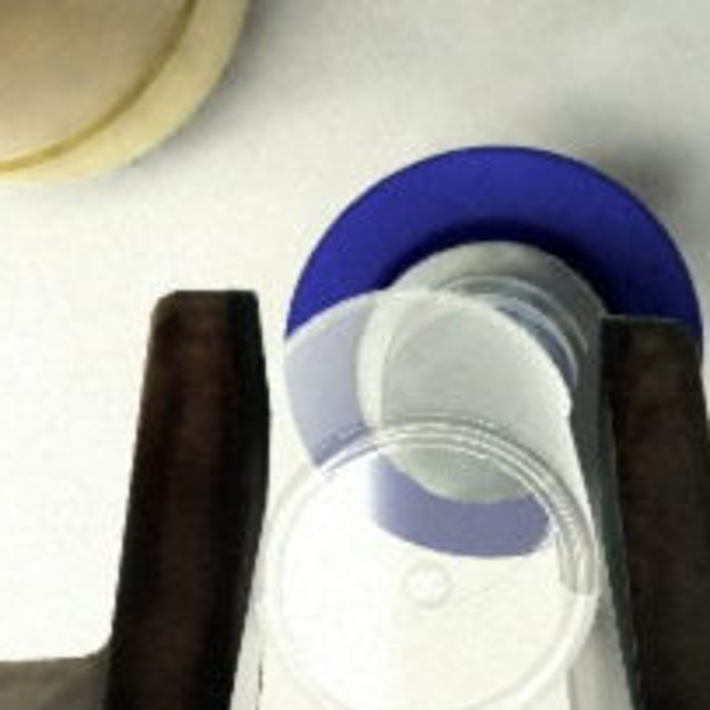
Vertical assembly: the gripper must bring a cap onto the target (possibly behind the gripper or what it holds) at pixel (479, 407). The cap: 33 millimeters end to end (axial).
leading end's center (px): (410, 456)
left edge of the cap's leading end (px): (239, 458)
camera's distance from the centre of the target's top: 13.2 cm
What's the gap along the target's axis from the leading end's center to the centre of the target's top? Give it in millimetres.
Can't tell exactly when looking along the axis: probably 5 to 19 mm. A look from the side would help.
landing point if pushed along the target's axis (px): (417, 439)
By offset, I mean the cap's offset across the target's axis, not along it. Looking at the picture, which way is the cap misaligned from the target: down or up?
Down
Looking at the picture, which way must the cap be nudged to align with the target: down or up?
Up
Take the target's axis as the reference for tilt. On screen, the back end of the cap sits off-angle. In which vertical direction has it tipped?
Down
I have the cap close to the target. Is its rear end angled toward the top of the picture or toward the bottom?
Bottom
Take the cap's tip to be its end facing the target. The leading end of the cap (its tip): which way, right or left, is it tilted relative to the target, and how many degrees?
Left, 5.7°
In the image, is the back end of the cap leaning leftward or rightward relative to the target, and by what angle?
Rightward, 5.7°
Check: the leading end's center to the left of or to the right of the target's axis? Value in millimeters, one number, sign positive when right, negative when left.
-5
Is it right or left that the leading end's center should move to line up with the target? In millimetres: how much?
5 mm right
